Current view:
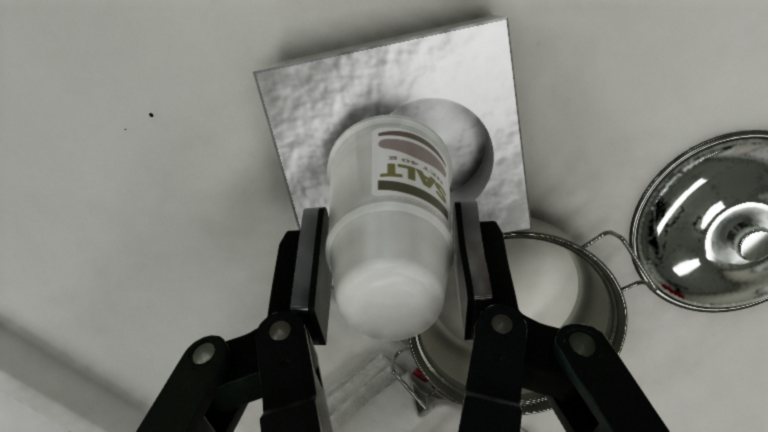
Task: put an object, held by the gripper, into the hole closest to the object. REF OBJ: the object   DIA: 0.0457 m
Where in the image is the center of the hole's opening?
[431, 160]

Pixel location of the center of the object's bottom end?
[389, 172]

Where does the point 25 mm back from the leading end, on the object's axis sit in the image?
[388, 210]

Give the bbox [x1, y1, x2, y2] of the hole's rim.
[369, 97, 493, 217]

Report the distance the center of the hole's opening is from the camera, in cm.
20.9 cm

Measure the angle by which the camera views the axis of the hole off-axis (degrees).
15.8

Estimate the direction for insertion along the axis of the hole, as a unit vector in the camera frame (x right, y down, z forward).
[0.07, -0.37, 0.93]

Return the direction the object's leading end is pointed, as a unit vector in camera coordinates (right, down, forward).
[0.02, -0.57, 0.82]

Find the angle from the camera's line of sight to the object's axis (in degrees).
30.1

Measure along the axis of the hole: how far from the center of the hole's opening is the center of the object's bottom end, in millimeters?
19.8 mm

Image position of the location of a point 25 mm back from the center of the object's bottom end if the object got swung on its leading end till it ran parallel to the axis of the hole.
[385, 194]

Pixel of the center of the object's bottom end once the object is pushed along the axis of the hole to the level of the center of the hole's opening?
[392, 157]

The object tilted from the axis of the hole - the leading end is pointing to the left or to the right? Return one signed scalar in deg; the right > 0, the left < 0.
-3.3

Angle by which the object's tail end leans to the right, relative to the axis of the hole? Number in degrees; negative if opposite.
3.3

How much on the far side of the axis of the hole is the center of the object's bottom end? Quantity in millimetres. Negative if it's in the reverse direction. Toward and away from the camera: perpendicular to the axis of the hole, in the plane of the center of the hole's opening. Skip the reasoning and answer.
-0.2

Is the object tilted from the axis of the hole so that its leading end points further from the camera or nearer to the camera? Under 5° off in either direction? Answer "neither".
Nearer
